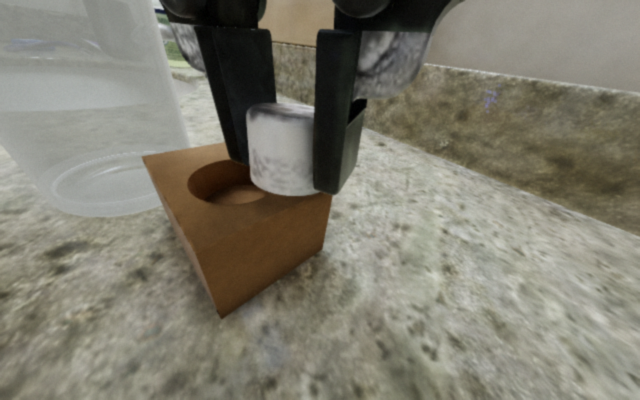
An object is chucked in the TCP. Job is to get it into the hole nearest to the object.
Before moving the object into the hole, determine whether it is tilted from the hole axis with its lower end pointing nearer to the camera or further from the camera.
nearer

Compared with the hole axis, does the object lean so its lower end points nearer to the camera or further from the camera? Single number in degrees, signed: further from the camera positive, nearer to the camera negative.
-5
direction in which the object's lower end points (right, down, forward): [-0.11, 0.84, 0.52]
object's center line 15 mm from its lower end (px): [294, 133]
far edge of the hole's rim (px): [239, 158]
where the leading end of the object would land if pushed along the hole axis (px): [291, 183]
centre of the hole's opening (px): [237, 177]

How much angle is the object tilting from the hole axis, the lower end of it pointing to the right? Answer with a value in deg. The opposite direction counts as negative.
-1

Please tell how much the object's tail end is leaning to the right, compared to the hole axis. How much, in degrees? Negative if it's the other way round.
+1
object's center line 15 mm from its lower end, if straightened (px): [293, 134]

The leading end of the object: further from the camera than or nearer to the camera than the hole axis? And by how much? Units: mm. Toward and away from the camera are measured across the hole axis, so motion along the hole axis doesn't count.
5 mm nearer

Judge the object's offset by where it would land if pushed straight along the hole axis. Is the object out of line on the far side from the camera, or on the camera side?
On the camera side, 5 mm.
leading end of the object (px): [292, 175]
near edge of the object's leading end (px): [298, 195]
